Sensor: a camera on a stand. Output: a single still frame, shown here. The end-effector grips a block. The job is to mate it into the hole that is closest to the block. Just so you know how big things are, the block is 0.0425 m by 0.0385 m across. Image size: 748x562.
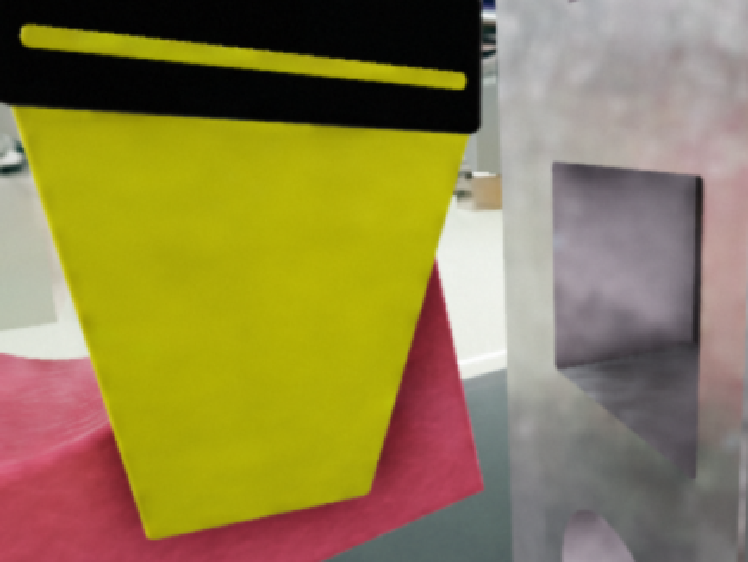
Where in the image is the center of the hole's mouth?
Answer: (611, 294)
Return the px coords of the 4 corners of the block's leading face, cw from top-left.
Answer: (350, 173), (419, 161), (487, 492), (398, 388)
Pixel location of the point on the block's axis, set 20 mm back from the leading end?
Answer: (252, 346)
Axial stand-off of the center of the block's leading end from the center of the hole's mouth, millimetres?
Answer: 33 mm
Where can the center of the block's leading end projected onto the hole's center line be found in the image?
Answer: (408, 324)
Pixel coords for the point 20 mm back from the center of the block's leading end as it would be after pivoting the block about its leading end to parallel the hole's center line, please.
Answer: (249, 324)
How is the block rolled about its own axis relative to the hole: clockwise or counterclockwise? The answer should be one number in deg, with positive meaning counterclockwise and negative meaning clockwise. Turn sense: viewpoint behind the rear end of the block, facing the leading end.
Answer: 5
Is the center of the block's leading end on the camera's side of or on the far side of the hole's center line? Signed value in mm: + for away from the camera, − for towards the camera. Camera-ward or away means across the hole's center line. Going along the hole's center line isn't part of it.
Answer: 0
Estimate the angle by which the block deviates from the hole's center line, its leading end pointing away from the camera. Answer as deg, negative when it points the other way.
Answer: 1
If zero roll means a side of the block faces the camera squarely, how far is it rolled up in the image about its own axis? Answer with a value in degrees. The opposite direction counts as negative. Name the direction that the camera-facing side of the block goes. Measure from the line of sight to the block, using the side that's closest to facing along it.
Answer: -13
